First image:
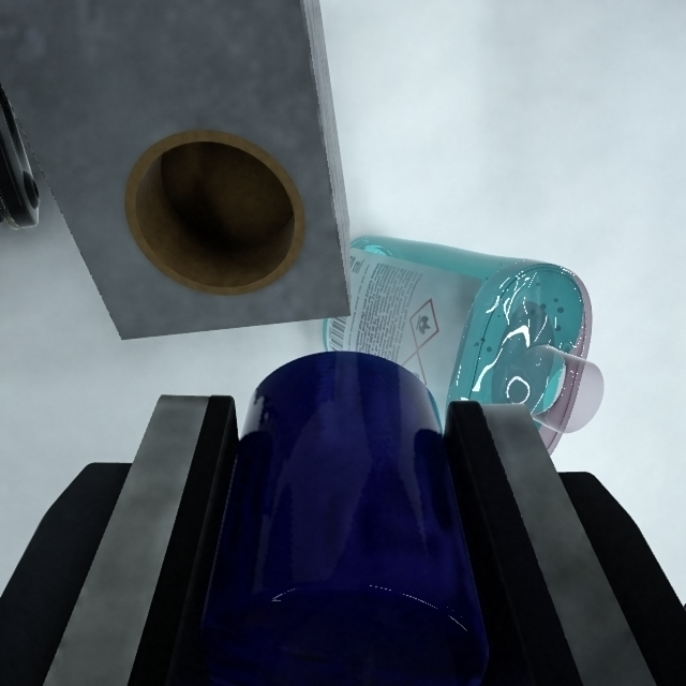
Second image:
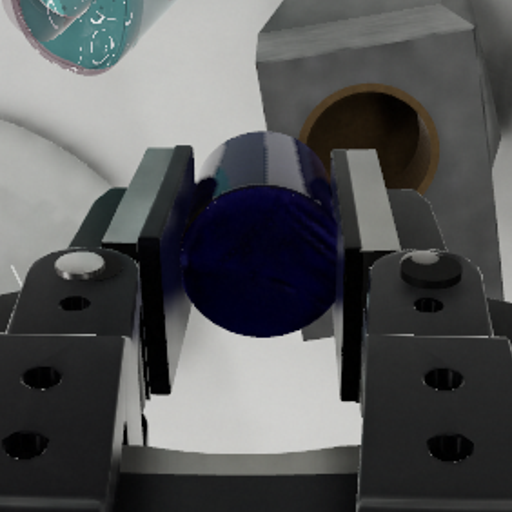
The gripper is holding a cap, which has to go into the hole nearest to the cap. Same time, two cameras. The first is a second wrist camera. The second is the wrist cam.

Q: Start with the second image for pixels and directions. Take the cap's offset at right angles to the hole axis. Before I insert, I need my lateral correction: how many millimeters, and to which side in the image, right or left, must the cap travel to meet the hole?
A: 20 mm, right
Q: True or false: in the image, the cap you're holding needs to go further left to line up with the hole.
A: False
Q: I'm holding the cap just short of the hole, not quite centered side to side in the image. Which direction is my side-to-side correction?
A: Rightward.
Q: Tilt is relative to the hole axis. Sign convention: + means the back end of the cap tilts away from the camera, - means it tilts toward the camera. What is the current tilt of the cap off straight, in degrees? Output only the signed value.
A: +3
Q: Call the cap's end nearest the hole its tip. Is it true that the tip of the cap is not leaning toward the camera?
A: No
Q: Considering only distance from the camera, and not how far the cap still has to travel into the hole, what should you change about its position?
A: Move it farther from the camera
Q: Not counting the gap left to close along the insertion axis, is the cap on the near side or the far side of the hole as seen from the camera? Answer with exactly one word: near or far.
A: near
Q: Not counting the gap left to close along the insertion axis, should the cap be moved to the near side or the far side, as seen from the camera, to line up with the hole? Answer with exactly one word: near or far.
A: far
